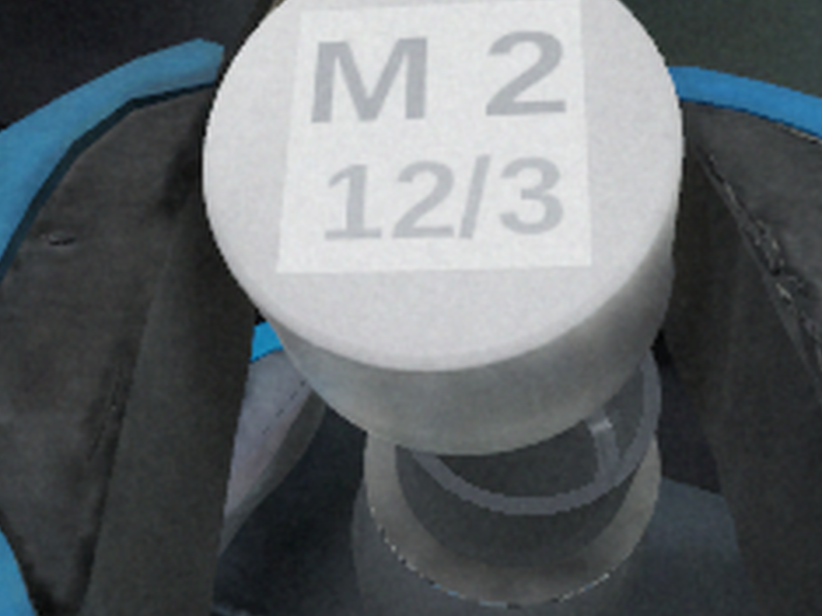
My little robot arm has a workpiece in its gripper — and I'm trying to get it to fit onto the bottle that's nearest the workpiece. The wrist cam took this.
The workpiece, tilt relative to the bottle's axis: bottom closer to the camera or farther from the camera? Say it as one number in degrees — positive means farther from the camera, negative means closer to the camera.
11
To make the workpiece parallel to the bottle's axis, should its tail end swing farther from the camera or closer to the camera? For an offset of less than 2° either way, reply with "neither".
farther
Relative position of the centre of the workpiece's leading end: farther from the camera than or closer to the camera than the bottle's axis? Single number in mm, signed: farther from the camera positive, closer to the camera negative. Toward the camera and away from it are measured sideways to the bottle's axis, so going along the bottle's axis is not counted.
-3.3
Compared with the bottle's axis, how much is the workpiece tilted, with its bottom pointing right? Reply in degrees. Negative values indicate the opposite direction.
6
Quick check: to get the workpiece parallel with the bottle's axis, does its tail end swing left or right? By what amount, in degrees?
right, 6°
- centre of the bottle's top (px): [527, 387]
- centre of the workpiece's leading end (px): [468, 254]
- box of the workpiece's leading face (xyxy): [269, 78, 672, 454]
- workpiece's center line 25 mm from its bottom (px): [438, 141]
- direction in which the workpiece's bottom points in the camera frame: [0.15, 0.50, 0.86]
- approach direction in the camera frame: [0.01, 0.64, 0.77]
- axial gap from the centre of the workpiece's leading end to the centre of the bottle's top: 36.5 mm
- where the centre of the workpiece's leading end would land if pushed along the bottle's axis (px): [458, 402]
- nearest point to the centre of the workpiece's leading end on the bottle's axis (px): [556, 236]
